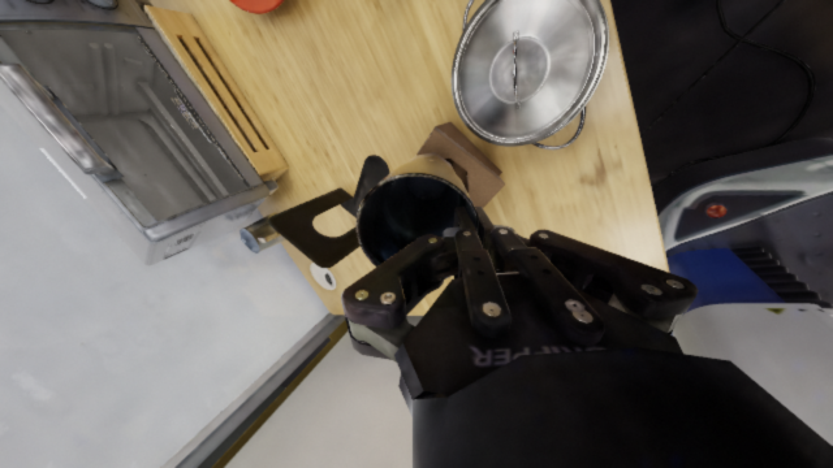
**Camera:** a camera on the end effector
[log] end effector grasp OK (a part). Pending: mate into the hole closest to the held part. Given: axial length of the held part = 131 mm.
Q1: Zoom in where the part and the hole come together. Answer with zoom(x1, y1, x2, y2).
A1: zoom(350, 110, 500, 260)
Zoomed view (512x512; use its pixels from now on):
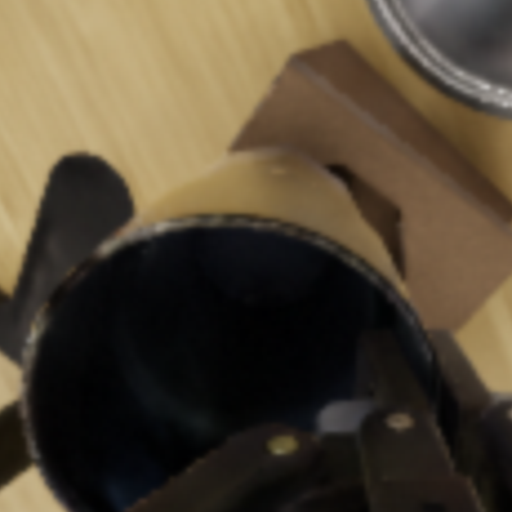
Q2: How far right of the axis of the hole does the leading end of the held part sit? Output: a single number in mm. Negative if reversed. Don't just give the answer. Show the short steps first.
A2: Leading end at (269, 230), hole at (314, 258)
Gap along the axis ≈ 4.1 mm
Pushed straight in, it lands at (270, 226)
Its miss has a component of 47.1 px left
Scale that way ≈ 3.08 px/mm
Offset = 47.1 / 3.08 = 15.3 mm
=> -15.3
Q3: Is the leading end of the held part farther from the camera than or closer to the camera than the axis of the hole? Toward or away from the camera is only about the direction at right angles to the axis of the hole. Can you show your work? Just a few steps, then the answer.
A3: Leading end at (269, 230), hole at (314, 258)
Gap along the axis ≈ 4.1 mm
Pushed straight in, it lands at (270, 226)
Its miss has a component of 28.9 px closer to the camera
Scale that way ≈ 3.02 px/mm
Offset = 28.9 / 3.02 = 9.6 mm
=> closer
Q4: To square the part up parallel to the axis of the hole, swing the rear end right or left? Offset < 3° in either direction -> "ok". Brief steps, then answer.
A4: Leading end at (269, 230)
50 mm back along its center line: (258, 281)
If it were straight, that would be at (260, 281)
The difference has a component of 1.8 px left
At about 3.76 px/mm, that's 1.8 / 3.76 = 0.5 mm
Its rear end leans asin(0.5 / 50) = 1° that way, so its leading end points right
=> ok
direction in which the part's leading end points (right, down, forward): [0.10, -0.48, 0.87]
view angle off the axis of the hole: 17°
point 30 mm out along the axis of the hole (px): (314, 289)
